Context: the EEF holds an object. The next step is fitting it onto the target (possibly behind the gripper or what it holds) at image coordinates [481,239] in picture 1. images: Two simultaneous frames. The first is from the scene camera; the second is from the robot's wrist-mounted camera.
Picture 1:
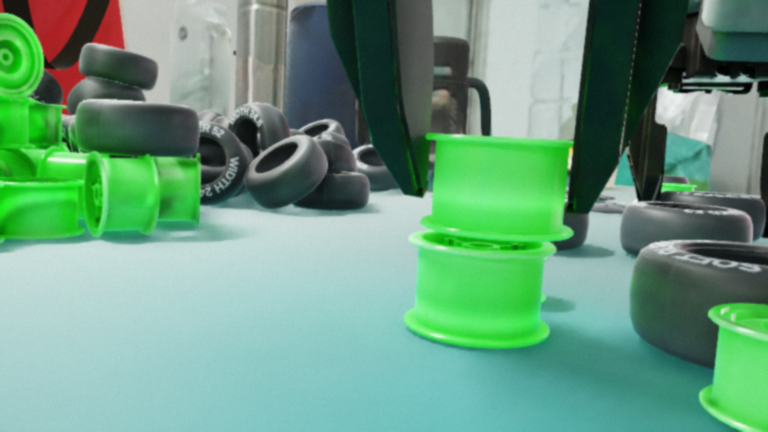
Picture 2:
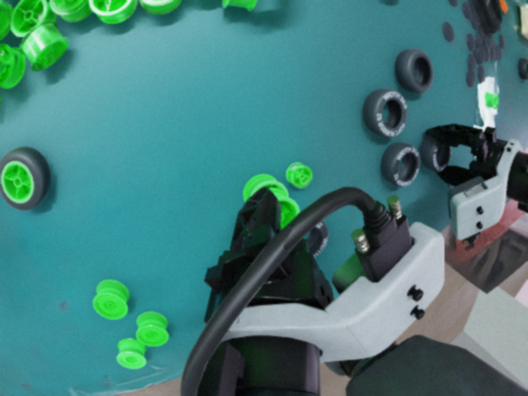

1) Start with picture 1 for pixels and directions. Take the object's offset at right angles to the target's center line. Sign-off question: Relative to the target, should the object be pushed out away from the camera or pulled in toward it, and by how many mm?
Out away from the camera, 4 mm
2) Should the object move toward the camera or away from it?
away
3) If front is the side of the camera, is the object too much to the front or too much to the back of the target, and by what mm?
Too much to the front, 4 mm.
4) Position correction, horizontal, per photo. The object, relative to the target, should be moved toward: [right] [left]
Left
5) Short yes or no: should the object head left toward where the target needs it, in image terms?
Yes
